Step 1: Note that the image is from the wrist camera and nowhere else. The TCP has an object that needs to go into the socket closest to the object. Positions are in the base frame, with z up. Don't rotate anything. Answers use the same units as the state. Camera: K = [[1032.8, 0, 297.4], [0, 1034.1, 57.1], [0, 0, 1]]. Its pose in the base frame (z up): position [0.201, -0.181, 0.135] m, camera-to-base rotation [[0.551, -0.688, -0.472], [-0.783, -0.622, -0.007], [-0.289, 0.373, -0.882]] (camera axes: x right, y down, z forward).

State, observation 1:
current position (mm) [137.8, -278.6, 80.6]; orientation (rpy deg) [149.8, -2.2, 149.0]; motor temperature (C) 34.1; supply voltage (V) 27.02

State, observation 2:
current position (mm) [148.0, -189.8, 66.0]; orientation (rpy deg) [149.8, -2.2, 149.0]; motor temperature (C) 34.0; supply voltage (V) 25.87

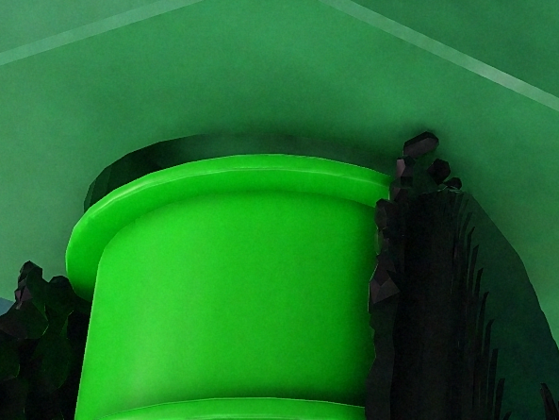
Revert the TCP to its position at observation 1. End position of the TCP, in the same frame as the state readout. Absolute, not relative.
[137.8, -278.6, 80.6]

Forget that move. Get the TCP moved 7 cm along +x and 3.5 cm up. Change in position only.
[70.0, 0.0, 35.0]

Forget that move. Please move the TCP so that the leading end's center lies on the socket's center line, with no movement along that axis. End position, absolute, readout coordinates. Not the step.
[144.3, -191.5, 63.8]
